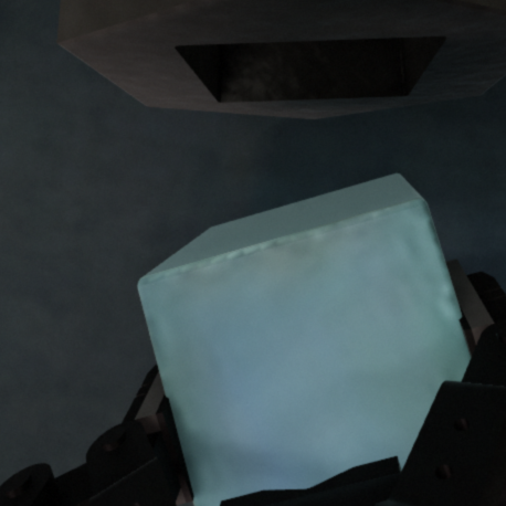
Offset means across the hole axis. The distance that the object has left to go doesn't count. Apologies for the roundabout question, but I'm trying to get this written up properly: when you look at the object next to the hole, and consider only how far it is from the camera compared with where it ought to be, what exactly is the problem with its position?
It's too close to the camera
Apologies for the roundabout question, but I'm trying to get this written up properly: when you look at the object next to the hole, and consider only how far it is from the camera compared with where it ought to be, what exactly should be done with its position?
Move it farther from the camera
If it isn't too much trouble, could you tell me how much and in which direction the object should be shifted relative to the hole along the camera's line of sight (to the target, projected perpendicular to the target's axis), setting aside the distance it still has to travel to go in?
4.7 mm away from the camera
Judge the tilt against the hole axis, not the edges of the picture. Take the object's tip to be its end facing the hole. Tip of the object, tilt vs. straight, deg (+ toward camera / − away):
9.0°
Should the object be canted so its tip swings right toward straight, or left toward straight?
Right
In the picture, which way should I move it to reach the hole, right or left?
right
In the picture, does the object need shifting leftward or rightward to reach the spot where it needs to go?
It needs shifting rightward.
